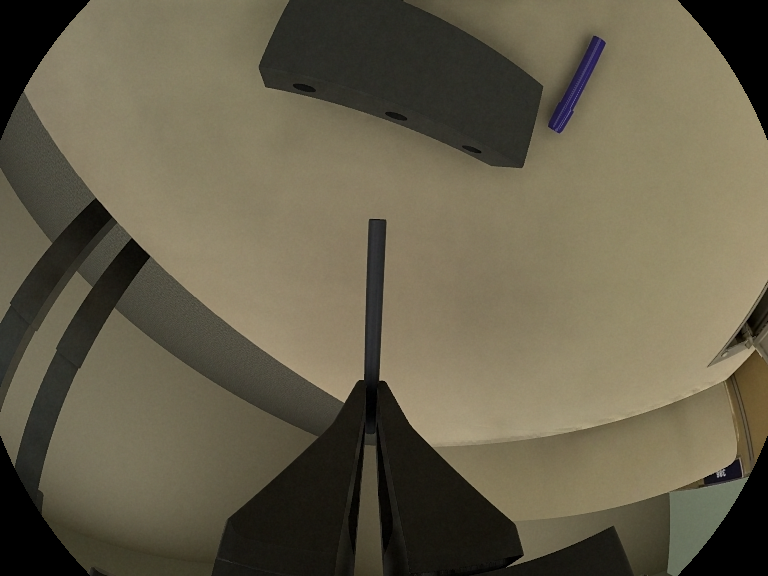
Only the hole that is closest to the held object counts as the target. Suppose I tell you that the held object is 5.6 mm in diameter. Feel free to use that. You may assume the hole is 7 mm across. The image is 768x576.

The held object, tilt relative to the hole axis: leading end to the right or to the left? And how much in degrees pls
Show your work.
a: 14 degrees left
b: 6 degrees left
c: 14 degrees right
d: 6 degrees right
Leading end at x=377, y=219
50 mm back along its center line: x=372, y=364
If it were straight, that would be at x=339, y=355
The difference has a component of 33.4 px to the right
At about 2.78 px/mm, that's 33.4 / 2.78 = 12.0 mm
Its tail end leans asin(12.0 / 50) = 14° that way, so its leading end points to the left
Answer: a
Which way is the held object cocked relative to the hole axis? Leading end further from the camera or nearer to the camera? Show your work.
If it were straight, the held object would be seen about 95° from end-on
It's seen about 91° from end-on
Its tail end leans 95 - 91 = 4° nearer to the camera, so its leading end points further from the camera
Answer: Further
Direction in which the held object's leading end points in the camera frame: [0.05, -0.96, -0.26]
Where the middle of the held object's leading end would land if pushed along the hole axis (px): x=408, y=120
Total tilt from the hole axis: 14 degrees
